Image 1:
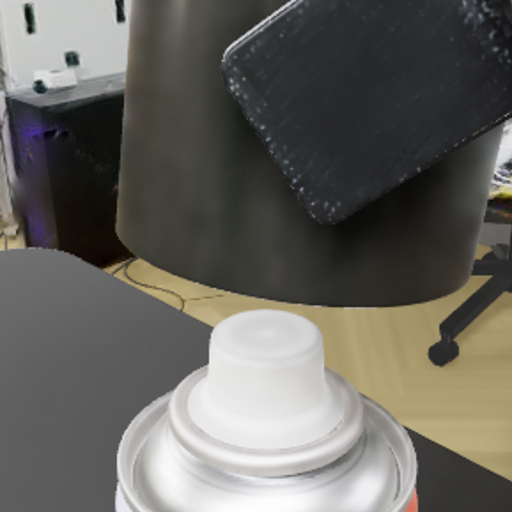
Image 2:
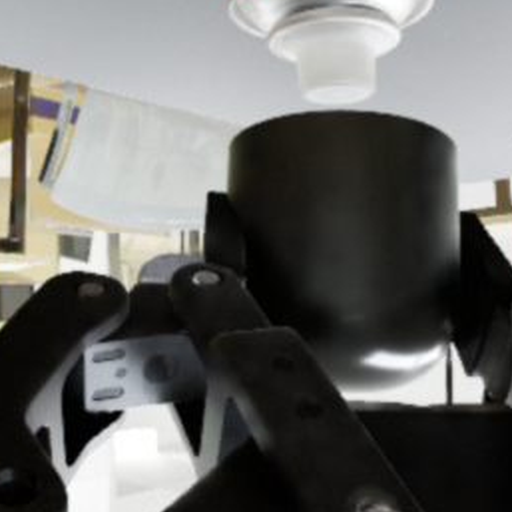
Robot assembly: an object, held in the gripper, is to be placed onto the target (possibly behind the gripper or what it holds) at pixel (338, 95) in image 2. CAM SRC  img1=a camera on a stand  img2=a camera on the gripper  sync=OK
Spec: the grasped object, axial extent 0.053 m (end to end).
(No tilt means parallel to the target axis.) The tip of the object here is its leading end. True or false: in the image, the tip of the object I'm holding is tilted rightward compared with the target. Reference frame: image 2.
True
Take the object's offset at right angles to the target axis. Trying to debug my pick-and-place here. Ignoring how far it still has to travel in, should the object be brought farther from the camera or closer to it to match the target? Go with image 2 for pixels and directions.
Farther
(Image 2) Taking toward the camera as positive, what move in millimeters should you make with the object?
-3.8 mm
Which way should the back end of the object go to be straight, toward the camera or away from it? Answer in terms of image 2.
Away from the camera, by 8°.
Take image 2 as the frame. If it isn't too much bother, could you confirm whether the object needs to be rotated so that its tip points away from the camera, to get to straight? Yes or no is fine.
No
